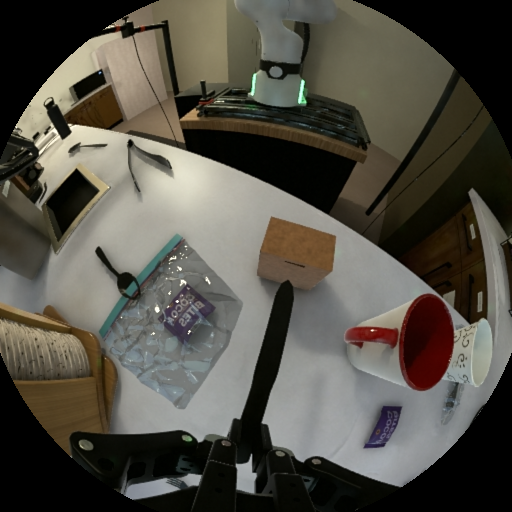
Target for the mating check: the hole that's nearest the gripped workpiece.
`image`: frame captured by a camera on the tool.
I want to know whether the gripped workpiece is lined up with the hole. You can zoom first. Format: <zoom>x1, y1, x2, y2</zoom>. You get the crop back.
<zoom>240, 230, 350, 340</zoom>
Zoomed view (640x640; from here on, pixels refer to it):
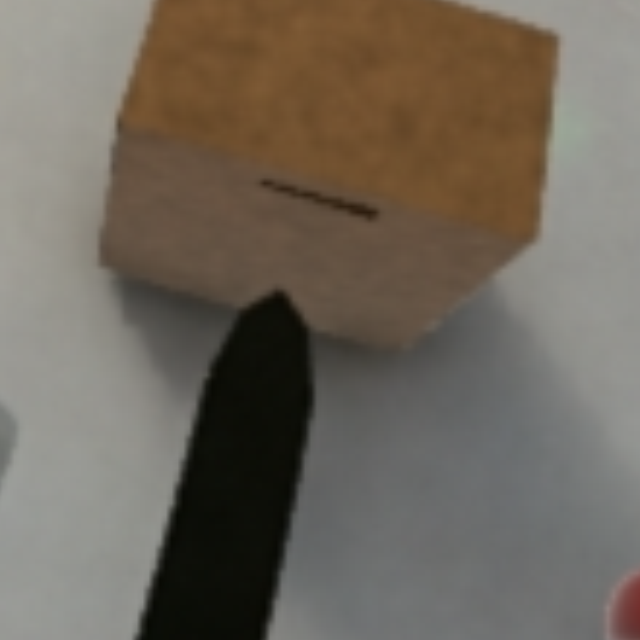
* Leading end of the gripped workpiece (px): [281, 289]
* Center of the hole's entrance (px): [318, 199]
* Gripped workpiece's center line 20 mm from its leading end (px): [253, 415]
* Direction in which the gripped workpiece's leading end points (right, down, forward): [0.27, -0.81, 0.53]
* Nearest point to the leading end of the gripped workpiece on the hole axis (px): [292, 307]
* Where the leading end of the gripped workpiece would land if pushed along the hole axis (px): [307, 178]

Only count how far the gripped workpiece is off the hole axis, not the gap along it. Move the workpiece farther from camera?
Yes

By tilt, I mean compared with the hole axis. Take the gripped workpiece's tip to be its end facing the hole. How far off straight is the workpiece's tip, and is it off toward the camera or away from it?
8°, away from the camera

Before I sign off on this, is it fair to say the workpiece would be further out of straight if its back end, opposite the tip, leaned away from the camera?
No

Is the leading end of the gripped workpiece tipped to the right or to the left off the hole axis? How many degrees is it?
Left, 2°
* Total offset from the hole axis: 7 mm
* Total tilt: 8°
